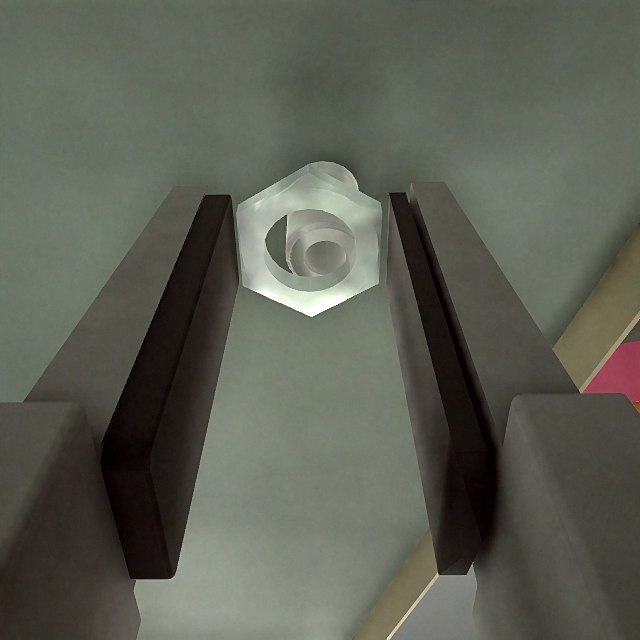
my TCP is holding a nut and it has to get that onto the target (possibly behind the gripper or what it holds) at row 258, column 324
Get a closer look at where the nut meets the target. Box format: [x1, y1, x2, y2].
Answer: [170, 60, 430, 320]
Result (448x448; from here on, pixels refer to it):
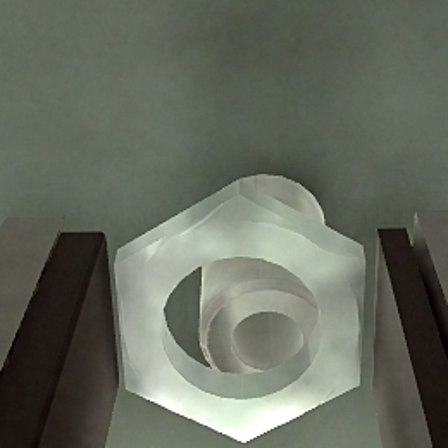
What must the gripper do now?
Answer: Swing the nut's back end 7° away from the viewer, pivoting on its leading end. Move the nut 1.9 mm to the right and 6.5 mm away from the viewer. Then slide it straight on.
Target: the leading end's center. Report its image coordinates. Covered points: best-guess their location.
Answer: [241, 307]
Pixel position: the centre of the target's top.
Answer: [266, 341]
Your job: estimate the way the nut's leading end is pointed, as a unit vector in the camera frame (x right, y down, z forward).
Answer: [-0.01, -0.57, 0.82]
